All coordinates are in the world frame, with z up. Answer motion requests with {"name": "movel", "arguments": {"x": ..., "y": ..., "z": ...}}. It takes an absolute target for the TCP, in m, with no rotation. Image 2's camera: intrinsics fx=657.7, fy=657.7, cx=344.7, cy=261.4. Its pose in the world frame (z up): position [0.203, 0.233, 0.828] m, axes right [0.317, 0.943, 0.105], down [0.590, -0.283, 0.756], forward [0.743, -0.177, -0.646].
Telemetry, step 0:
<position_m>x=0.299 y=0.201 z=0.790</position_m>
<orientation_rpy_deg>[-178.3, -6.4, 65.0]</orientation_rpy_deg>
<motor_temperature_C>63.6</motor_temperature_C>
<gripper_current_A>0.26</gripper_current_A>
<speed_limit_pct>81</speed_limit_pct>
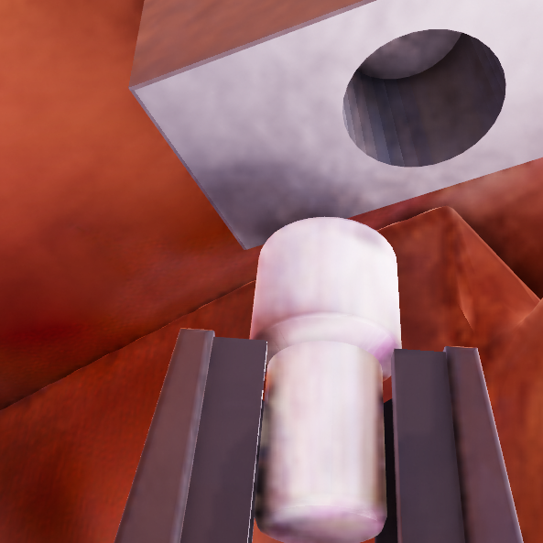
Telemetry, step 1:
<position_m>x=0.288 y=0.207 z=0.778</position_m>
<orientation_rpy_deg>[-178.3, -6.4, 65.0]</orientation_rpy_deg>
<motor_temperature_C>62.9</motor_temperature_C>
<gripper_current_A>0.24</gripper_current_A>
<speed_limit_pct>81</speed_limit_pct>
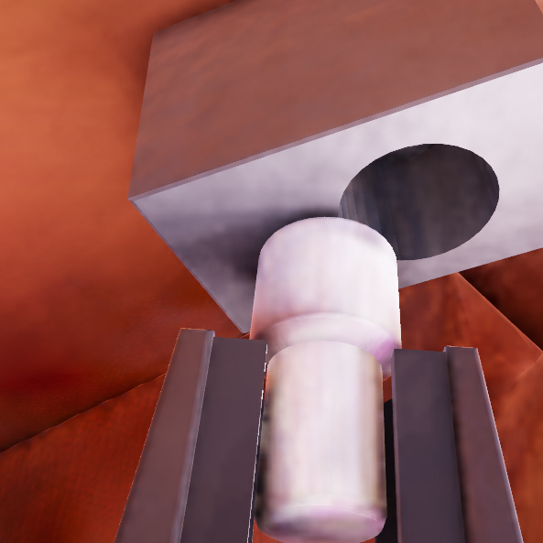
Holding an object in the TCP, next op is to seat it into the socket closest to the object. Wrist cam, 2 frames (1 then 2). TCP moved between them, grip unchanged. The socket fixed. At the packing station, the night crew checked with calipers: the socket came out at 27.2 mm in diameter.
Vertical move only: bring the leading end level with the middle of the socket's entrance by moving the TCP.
{"name": "movel", "arguments": {"x": 0.288, "y": 0.207, "z": 0.776}}
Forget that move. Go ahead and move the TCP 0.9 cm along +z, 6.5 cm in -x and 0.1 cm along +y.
{"name": "movel", "arguments": {"x": 0.223, "y": 0.208, "z": 0.787}}
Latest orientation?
[-178.3, -6.4, 65.0]
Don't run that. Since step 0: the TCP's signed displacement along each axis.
x=-0.011 y=0.006 z=-0.012
